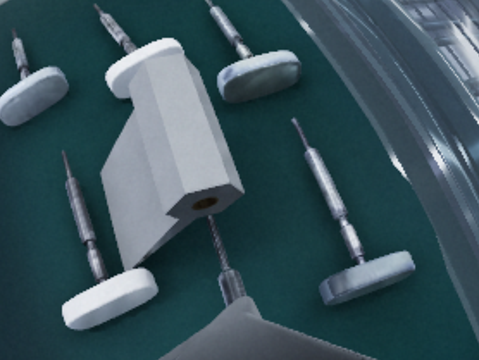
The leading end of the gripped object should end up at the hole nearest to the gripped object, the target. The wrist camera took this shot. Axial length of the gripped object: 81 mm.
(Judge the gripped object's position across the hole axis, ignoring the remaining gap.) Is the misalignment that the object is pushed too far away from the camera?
Yes
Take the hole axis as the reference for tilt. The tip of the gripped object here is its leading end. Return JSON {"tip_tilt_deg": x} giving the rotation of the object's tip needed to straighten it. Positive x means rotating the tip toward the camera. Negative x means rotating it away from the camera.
{"tip_tilt_deg": 11.6}
